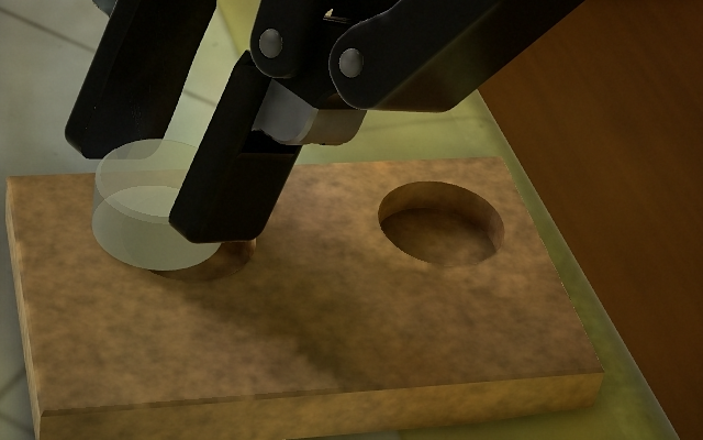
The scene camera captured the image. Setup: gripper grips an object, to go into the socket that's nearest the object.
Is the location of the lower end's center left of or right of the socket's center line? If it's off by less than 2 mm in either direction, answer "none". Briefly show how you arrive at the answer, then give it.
Lower end at [158, 226], socket at [188, 235]
Gap along the axis ≈ 0.7 mm
Pushed straight in, it lands at [157, 229]
Its miss has a component of 31.5 px left
Scale that way ≈ 4.91 px/mm
Offset = 31.5 / 4.91 = 6.4 mm
=> left

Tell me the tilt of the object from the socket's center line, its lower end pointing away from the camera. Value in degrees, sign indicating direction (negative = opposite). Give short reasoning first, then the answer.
If it were straight, the object would be seen about 49° from end-on
It's seen about 50° from end-on
Its top leans 50 - 49 = 1° farther from the camera, so its lower end points closer to the camera
=> -1

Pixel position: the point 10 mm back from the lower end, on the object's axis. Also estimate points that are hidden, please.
[162, 188]

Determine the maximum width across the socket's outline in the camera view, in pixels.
135 px

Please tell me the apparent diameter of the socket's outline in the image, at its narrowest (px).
89 px

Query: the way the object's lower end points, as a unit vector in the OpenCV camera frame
[-0.15, 0.77, 0.62]

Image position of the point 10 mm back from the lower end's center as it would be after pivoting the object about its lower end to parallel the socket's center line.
[161, 189]
